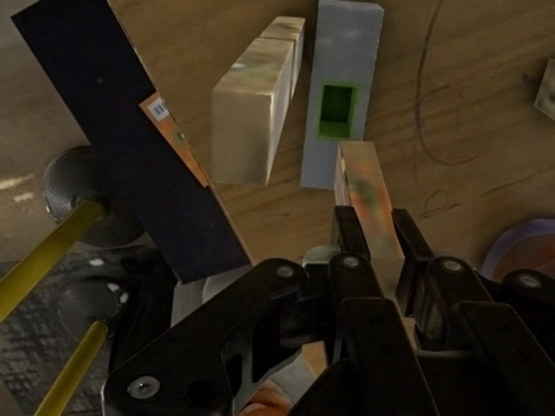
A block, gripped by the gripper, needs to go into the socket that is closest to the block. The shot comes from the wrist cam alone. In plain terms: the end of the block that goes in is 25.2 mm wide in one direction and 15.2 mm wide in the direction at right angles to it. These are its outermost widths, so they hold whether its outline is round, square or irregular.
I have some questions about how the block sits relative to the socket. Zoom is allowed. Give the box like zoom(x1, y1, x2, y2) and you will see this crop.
zoom(220, 50, 440, 270)
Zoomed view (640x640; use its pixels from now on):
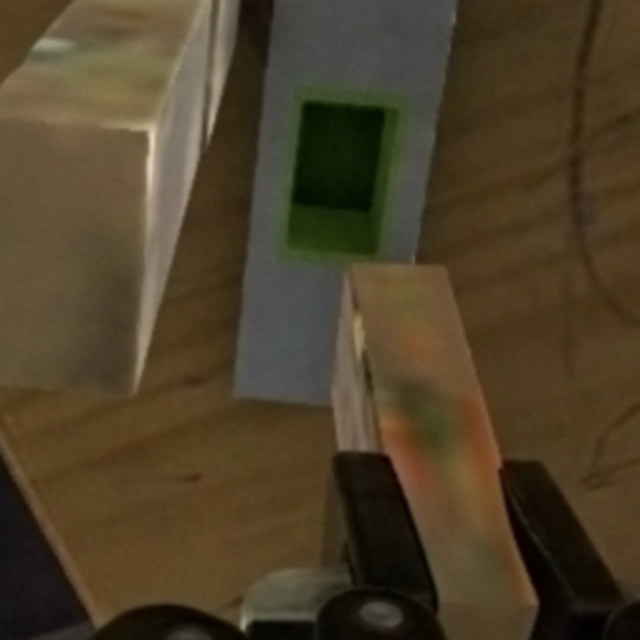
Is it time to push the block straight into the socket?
Not yet. Tilt the block's back end 9° toward the viewer, pivoting on its leading end. Turn it 2° clockwise, as seen from its back end. Shift the block 4.7 mm to the left and 16.0 mm toward the viewer. Then guide it straight in.
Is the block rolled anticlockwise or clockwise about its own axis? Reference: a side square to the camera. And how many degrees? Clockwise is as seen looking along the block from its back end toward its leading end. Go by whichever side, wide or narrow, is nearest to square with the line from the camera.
15° clockwise
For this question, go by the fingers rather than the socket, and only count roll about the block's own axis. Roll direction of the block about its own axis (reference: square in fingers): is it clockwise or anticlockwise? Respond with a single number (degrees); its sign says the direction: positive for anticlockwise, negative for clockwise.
2
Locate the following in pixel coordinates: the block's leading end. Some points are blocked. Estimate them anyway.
(386, 331)
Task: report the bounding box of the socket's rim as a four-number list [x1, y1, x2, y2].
[285, 99, 399, 256]
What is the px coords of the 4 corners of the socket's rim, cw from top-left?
(302, 99), (399, 108), (376, 256), (285, 247)
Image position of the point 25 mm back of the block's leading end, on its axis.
(403, 425)
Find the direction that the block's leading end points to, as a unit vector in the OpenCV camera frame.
[0.03, -0.61, 0.79]
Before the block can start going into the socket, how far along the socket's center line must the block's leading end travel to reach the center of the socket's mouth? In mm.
30.7 mm
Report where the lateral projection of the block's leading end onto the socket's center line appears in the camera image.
(345, 239)
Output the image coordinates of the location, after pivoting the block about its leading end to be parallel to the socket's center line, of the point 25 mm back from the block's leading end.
(395, 401)
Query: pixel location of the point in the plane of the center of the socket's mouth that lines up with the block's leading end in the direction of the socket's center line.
(377, 263)
